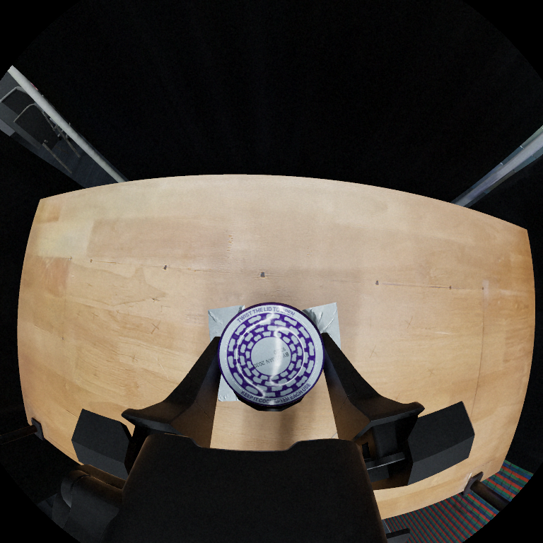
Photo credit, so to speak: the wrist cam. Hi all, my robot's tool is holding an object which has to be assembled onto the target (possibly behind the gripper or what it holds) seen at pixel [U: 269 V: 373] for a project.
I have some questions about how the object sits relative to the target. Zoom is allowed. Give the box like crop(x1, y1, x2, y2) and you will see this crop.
crop(130, 250, 360, 480)
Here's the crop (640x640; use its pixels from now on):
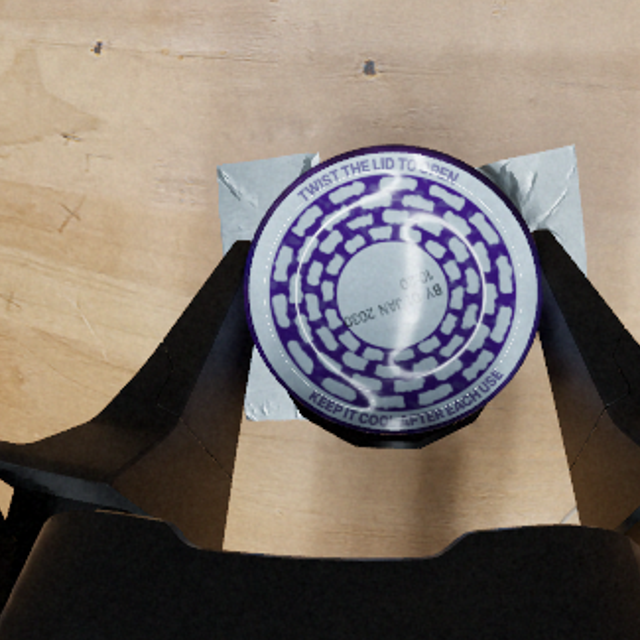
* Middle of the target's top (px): (389,341)
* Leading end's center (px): (393,289)
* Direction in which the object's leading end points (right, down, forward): [0.03, 0.19, 0.98]
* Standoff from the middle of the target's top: 7.1 mm
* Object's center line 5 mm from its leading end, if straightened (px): (392,293)
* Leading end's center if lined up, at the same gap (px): (387,349)
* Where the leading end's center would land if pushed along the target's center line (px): (394,283)

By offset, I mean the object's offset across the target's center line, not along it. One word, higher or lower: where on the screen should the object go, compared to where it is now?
lower

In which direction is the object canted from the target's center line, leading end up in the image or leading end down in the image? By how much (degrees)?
Down, 1°
